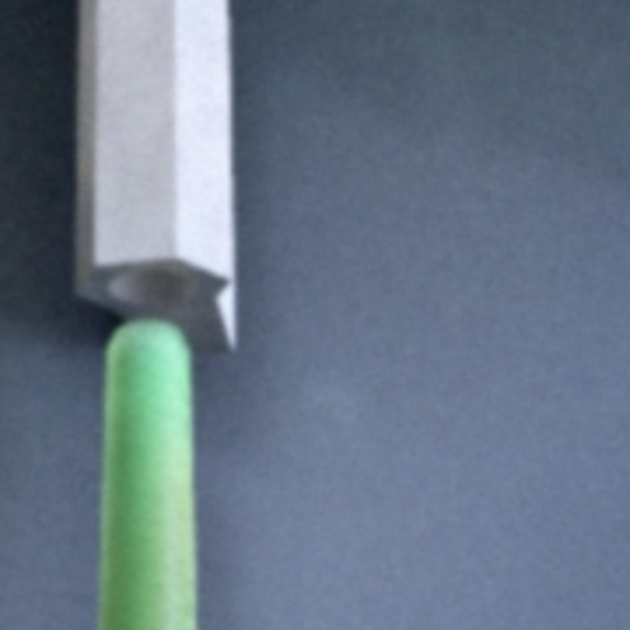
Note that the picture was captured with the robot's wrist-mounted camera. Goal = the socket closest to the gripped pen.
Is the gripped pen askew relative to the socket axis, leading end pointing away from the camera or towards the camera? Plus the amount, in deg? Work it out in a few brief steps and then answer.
If it were straight, the gripped pen would be seen about 69° from end-on
It's seen about 59° from end-on
Its back end leans 69 - 59 = 10° towards the camera, so its leading end points away from the camera
So: 10° away
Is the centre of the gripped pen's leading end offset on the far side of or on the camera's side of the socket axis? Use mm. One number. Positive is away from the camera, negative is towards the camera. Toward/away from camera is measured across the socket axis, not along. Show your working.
Leading end at (148, 332), socket at (154, 288)
Gap along the axis ≈ 6.1 mm
Pushed straight in, it lands at (148, 276)
Its miss has a component of 12.0 px towards the camera
Scale that way ≈ 3.81 px/mm
Offset = 12.0 / 3.81 = 3.1 mm
So: -3.1
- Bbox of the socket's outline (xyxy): [108, 270, 199, 304]
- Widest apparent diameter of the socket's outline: 91 px
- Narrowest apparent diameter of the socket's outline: 34 px
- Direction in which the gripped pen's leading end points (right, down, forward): [-0.06, -0.86, 0.51]
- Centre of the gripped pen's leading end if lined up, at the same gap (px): (154, 343)
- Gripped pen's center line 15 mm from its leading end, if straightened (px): (149, 478)
